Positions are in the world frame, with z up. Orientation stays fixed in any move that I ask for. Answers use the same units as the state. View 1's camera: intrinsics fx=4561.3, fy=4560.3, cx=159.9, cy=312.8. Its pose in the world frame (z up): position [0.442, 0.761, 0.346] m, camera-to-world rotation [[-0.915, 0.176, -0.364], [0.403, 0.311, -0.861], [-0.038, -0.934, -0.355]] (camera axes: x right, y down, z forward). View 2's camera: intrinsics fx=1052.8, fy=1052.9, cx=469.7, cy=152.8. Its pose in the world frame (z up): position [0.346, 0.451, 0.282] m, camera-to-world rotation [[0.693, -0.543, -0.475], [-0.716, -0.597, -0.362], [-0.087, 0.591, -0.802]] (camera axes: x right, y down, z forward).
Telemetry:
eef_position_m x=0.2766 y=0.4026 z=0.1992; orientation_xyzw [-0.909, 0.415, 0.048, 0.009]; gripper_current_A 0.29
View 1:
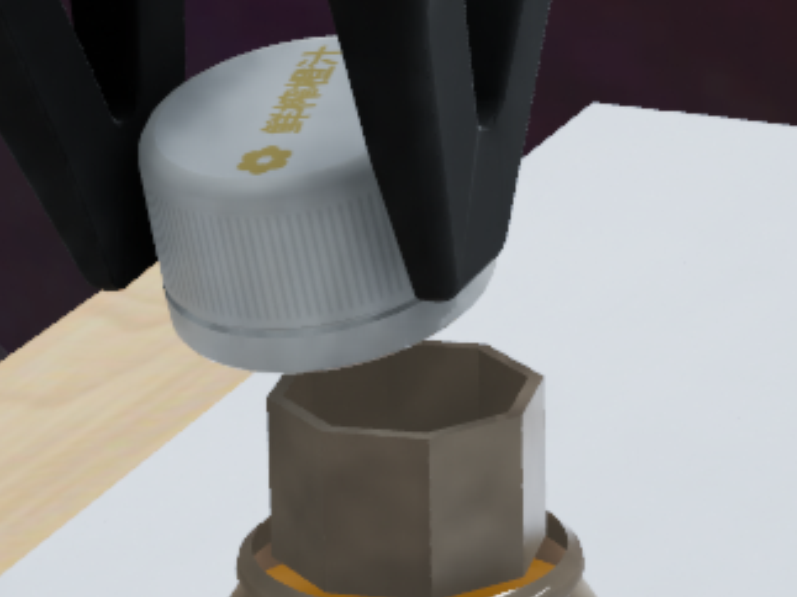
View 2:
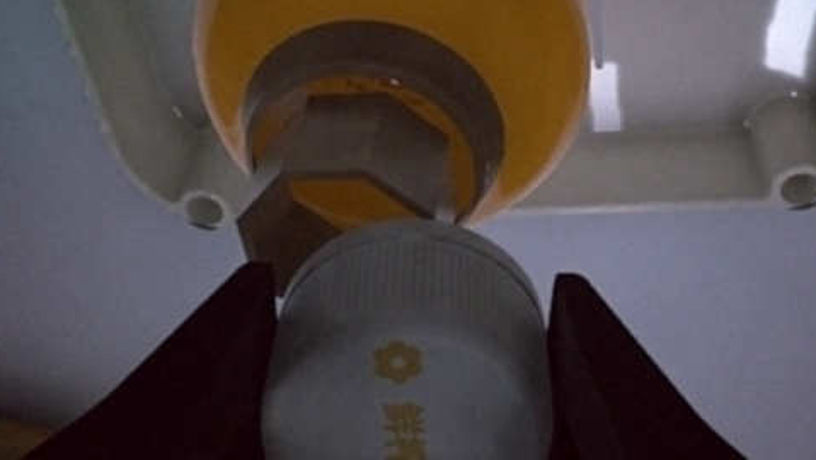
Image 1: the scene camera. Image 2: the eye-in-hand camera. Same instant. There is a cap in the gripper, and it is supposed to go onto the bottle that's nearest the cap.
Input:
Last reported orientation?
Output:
[-0.909, 0.415, 0.048, 0.009]
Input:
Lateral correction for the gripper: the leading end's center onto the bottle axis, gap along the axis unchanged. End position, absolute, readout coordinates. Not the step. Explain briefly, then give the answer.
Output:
Now at x=0.2766 y=0.4026 z=0.1992
Move by x=-0.0019 y=0.0111 z=0.0000
x: 0.2766 - 0.0019 = 0.2747
y: 0.4026 + 0.0111 = 0.4137
z: 0.1992 + 0.0000 = 0.1992
So: x=0.2747 y=0.4137 z=0.1992
